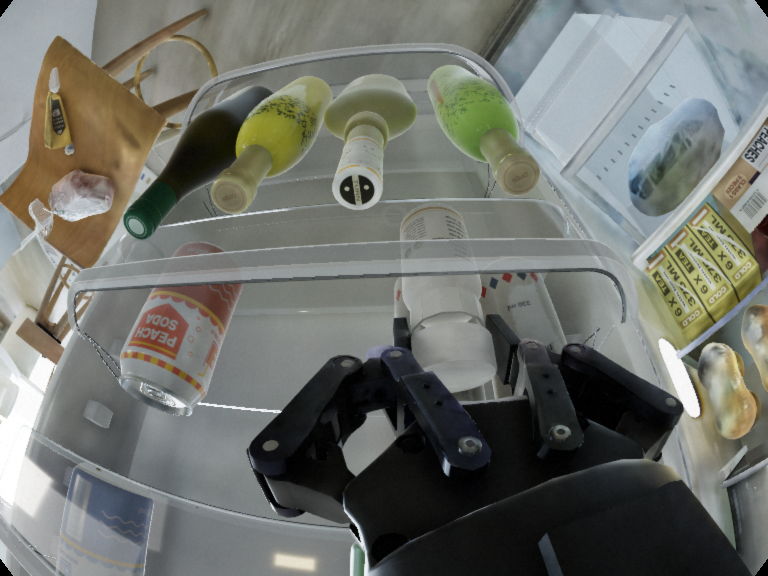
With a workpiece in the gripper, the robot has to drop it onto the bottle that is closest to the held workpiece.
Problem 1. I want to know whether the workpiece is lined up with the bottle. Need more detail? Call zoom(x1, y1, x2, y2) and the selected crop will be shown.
zoom(350, 270, 500, 420)
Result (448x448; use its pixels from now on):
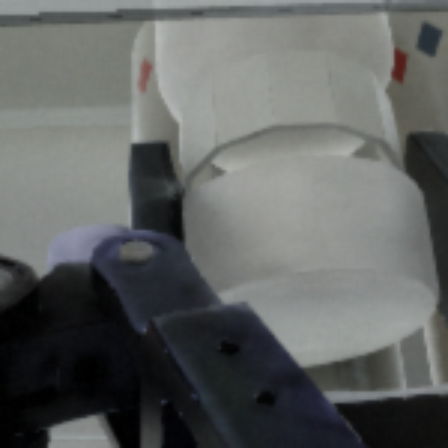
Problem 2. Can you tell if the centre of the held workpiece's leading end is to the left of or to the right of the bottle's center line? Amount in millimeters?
Left, 0.4 mm
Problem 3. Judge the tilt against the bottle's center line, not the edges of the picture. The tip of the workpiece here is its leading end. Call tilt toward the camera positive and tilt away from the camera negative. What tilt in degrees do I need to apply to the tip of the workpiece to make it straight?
-4°
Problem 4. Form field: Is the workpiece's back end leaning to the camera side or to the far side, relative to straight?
The back end leans 4° to the far side.
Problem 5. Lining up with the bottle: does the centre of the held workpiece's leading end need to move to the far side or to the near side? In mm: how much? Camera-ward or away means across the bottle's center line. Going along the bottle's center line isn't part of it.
Near side, 3.9 mm
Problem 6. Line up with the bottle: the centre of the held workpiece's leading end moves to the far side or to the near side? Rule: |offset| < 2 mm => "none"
Near side
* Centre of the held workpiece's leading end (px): x=295, y=222
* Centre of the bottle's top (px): x=293, y=193
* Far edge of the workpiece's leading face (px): x=301, y=275
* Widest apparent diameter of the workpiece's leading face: 260 px
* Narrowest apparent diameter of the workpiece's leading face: 120 px
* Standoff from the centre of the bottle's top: 3.4 mm
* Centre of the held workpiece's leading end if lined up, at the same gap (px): x=295, y=210
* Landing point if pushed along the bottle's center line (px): x=293, y=206
